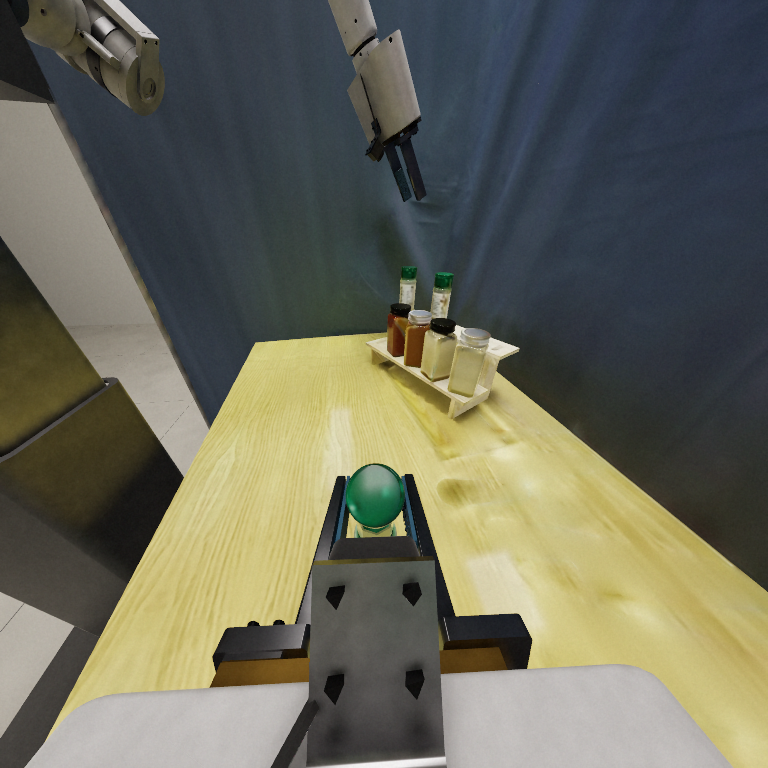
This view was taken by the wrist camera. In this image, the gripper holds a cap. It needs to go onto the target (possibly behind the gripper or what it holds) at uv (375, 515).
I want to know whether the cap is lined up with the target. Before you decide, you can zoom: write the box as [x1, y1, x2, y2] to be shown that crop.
[300, 440, 440, 580]
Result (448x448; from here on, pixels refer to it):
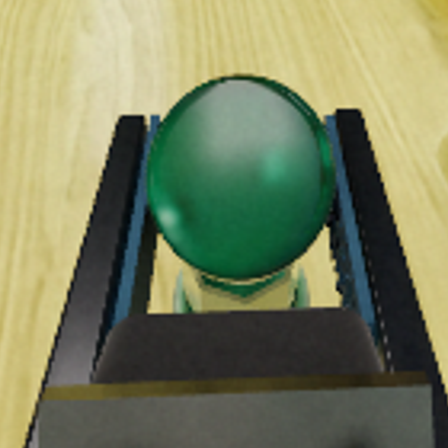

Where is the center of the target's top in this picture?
(242, 240)

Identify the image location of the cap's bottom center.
(241, 187)

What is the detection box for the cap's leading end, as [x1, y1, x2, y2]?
[157, 102, 323, 283]

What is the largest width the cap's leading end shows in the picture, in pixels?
182

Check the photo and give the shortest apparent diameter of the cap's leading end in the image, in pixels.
165

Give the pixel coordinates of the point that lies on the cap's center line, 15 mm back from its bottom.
(241, 176)

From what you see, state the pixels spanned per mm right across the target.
4.2

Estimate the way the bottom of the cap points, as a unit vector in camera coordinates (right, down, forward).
[-0.03, 0.54, 0.84]

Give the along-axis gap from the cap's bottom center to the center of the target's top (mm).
35

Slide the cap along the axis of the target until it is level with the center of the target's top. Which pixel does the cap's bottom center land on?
(241, 276)

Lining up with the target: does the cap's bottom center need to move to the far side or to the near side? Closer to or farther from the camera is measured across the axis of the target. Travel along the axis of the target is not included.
Far side

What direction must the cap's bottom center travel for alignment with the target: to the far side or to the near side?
Far side

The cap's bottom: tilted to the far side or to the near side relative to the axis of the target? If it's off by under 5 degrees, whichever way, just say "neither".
Far side

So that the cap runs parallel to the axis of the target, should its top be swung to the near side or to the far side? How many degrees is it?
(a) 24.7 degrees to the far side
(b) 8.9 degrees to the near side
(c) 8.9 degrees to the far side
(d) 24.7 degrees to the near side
a
